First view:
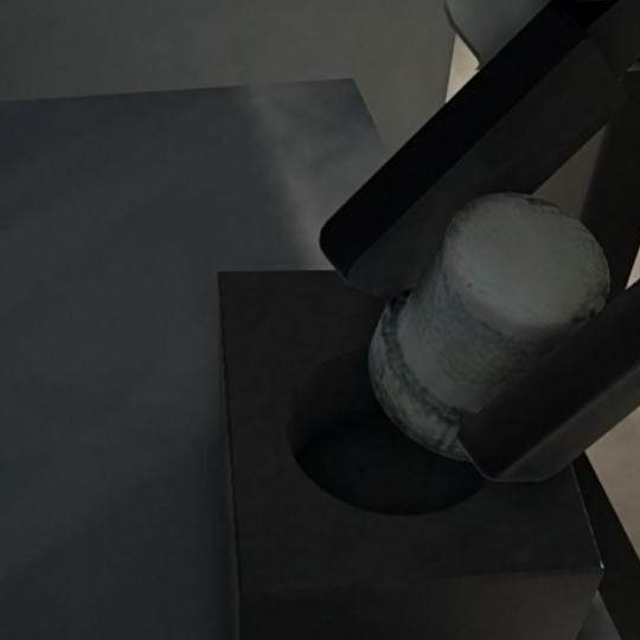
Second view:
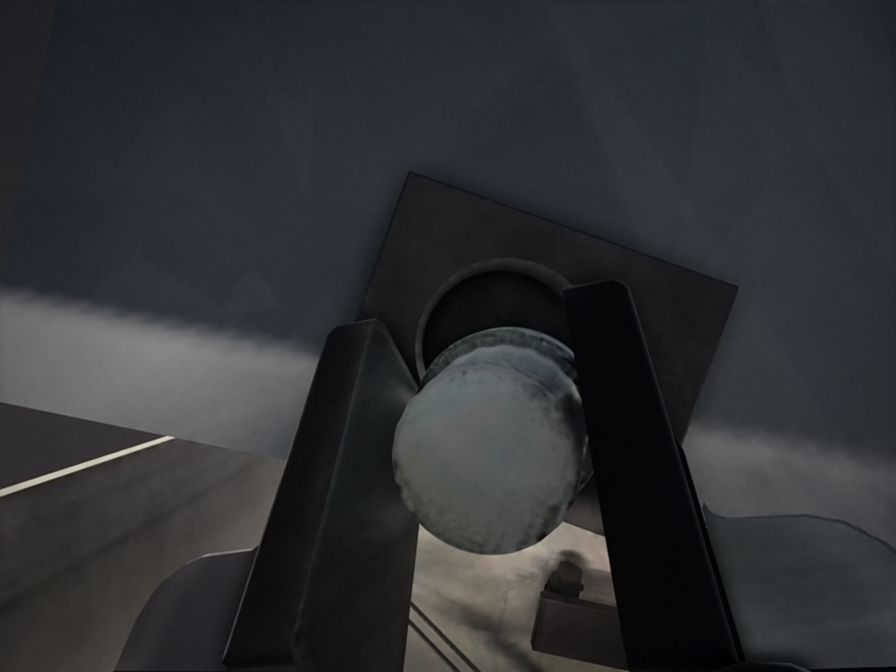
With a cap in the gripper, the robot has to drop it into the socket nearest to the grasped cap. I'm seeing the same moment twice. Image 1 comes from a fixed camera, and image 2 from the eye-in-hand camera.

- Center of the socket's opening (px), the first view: (396, 425)
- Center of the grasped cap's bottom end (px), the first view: (463, 377)
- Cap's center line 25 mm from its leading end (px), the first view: (532, 254)
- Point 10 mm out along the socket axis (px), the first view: (404, 372)
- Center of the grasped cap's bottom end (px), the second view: (510, 414)
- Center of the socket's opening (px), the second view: (506, 349)
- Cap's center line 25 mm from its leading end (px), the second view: (481, 464)
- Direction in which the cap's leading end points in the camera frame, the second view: [0.23, -0.06, 0.97]
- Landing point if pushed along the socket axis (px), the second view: (507, 410)
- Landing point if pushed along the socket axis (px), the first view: (458, 403)

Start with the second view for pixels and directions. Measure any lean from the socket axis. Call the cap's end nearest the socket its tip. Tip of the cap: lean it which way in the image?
Left

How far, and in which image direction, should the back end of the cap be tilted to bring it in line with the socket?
12° to the right

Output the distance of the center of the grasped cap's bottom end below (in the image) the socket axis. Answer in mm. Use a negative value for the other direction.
9.3

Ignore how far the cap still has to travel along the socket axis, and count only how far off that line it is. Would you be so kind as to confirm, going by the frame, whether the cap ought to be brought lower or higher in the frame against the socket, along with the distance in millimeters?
Higher, 9.3 mm

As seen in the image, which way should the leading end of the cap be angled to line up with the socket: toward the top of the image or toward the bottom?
bottom

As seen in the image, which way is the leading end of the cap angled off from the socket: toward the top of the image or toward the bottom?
top

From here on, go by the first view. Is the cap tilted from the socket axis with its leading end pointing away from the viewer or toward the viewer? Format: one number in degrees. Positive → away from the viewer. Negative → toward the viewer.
7

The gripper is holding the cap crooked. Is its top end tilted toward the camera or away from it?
toward

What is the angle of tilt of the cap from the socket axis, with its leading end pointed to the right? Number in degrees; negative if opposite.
-10

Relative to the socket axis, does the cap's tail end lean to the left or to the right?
Right
